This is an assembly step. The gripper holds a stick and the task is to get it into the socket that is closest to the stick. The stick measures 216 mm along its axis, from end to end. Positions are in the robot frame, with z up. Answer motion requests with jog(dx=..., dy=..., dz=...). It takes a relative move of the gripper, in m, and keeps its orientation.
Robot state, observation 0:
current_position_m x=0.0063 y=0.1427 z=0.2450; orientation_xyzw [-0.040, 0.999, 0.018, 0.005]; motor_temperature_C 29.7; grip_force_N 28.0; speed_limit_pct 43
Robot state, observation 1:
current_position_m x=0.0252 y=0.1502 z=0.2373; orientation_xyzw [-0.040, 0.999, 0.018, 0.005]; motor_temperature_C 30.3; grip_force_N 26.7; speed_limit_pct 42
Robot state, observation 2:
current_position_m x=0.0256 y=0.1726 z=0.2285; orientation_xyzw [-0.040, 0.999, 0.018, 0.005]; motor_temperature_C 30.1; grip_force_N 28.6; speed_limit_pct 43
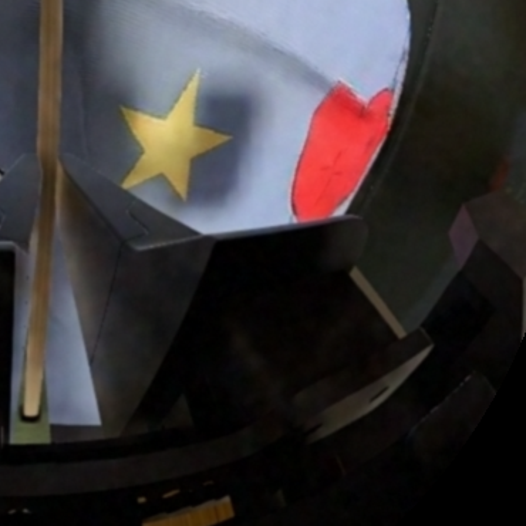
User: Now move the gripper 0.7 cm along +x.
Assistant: jog(dx=0.0070, dy=0.0000, dz=0.0000)

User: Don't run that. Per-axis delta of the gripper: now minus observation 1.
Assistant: x=0.0004 y=0.0224 z=-0.0088
